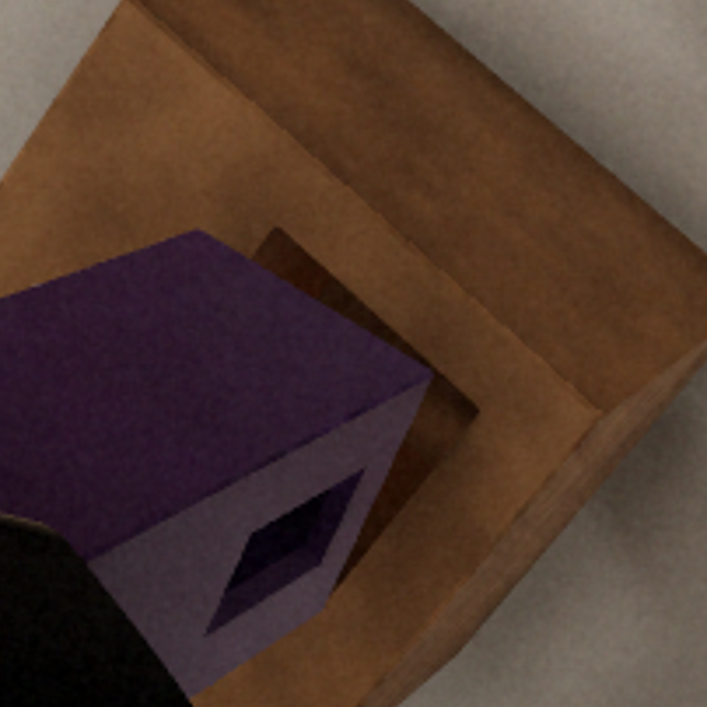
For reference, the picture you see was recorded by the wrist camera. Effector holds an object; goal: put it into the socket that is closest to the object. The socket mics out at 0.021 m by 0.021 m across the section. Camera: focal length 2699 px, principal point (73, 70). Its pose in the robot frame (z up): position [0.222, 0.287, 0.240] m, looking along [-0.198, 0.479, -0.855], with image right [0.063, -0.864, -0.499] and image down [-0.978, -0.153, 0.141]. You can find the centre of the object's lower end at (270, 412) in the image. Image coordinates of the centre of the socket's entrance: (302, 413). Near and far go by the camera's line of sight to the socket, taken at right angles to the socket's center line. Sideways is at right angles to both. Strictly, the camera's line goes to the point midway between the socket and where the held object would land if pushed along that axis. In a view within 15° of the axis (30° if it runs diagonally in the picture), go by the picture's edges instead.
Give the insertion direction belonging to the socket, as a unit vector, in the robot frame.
[0.00, 0.00, -1.00]
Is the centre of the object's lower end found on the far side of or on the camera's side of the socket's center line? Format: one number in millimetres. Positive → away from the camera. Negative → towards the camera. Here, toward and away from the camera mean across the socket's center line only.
-7.3
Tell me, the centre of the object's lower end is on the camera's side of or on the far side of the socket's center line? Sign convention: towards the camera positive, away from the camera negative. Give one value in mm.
7.3
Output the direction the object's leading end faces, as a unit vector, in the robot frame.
[-0.03, -0.01, -1.00]
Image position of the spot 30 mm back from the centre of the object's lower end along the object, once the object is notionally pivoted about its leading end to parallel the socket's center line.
(55, 535)
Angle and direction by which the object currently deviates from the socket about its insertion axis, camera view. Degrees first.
12° counterclockwise
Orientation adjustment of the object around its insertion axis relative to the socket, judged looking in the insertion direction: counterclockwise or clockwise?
clockwise
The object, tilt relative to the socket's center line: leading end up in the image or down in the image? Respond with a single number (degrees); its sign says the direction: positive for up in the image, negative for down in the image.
-2
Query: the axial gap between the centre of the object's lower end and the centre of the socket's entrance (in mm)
16.8 mm
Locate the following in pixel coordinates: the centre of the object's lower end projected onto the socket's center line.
(202, 471)
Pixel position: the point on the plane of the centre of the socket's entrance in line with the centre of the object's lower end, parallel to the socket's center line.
(367, 357)
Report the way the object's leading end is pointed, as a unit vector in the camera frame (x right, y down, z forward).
[0.51, -0.11, 0.85]
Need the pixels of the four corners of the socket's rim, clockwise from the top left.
(276, 223), (481, 409), (328, 600), (135, 415)
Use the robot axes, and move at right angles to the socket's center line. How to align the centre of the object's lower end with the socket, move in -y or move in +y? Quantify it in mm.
+y, 5.0 mm
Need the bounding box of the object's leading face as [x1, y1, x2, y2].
[113, 228, 439, 598]
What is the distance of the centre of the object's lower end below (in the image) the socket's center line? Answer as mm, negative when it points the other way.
-1.2
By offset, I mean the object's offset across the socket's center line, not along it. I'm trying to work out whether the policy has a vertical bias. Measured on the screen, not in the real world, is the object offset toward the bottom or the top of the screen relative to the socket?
Top
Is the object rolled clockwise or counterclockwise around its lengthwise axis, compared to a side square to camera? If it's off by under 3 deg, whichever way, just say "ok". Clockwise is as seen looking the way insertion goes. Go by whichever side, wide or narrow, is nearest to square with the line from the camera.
Counterclockwise
